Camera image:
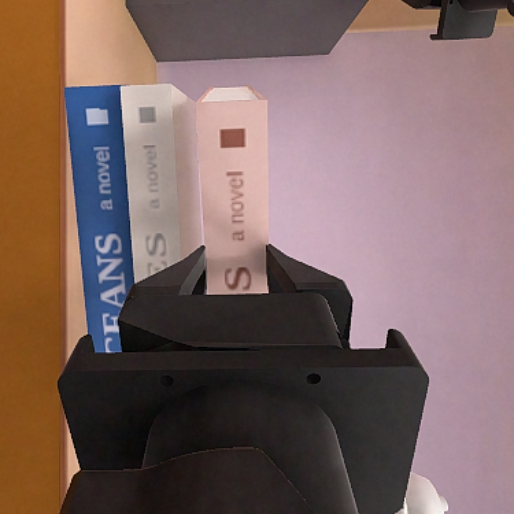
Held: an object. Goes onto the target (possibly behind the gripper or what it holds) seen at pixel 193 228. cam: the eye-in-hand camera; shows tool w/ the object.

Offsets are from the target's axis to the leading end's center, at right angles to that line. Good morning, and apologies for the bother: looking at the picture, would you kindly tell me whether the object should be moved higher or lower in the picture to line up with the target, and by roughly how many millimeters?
Higher, by 8 mm

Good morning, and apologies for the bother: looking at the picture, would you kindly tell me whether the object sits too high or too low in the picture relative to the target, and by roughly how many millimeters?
Too low, by 8 mm

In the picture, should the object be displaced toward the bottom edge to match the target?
No
